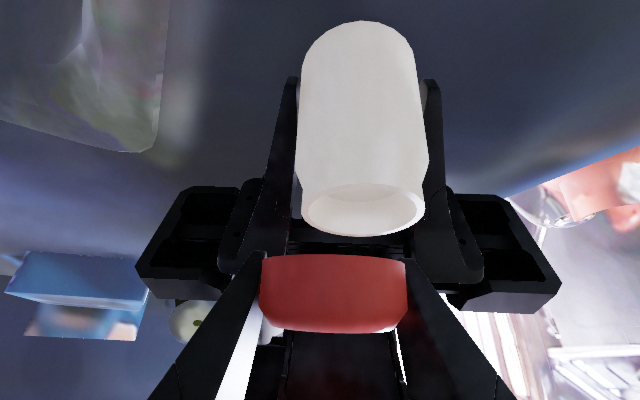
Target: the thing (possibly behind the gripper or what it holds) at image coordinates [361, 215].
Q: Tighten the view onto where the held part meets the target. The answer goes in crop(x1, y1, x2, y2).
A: crop(210, 80, 530, 400)
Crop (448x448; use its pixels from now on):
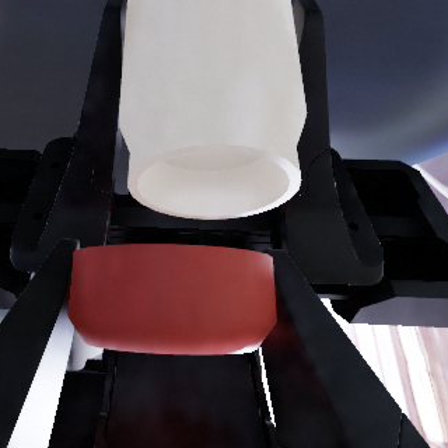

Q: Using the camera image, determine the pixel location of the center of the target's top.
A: (211, 189)

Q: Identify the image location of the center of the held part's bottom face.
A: (171, 258)

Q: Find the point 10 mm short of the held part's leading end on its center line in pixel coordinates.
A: (170, 307)

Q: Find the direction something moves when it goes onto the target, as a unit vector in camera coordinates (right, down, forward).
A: [0.04, -0.88, 0.47]

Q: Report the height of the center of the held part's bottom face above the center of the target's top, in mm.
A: 10.9 mm

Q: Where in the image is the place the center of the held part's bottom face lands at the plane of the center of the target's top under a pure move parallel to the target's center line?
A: (172, 210)

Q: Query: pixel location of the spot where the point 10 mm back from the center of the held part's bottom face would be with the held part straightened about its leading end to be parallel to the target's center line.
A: (170, 306)

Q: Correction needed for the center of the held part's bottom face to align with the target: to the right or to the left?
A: Right

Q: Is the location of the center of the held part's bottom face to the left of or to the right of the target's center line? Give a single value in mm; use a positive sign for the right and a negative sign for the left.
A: -8.4

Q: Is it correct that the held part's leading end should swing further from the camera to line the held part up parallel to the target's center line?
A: Yes

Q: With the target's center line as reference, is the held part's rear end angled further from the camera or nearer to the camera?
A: Further

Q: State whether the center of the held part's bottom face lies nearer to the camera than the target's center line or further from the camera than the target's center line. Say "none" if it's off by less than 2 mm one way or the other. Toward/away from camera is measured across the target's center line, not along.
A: Further

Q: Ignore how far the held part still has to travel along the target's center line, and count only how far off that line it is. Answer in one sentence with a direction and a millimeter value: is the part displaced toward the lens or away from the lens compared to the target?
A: It is displaced 11.7 mm away from the lens.
